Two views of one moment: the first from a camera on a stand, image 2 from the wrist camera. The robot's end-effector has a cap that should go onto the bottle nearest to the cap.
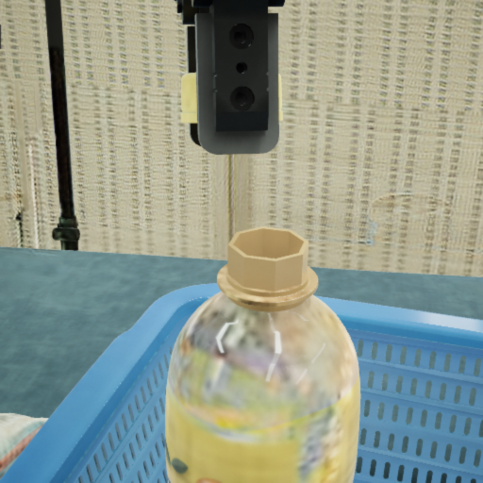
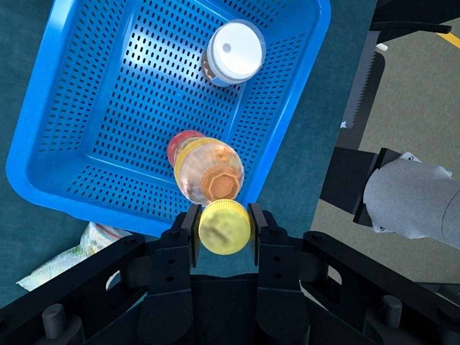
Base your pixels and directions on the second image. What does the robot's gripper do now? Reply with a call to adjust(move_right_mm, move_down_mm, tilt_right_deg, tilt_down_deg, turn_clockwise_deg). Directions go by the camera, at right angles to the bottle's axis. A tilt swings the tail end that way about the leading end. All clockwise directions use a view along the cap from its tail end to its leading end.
adjust(9.8, -10.7, 15, 0, 0)
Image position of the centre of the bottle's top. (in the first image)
(268, 242)
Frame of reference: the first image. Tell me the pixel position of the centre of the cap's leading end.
(231, 121)
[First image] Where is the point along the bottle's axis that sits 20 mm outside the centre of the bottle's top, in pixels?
(270, 182)
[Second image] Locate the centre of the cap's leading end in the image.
(224, 222)
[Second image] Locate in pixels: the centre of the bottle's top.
(224, 188)
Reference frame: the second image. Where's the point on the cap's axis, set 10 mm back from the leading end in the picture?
(225, 229)
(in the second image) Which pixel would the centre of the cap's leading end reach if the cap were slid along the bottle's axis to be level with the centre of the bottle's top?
(211, 202)
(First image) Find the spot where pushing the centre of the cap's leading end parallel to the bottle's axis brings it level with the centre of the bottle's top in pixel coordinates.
(230, 231)
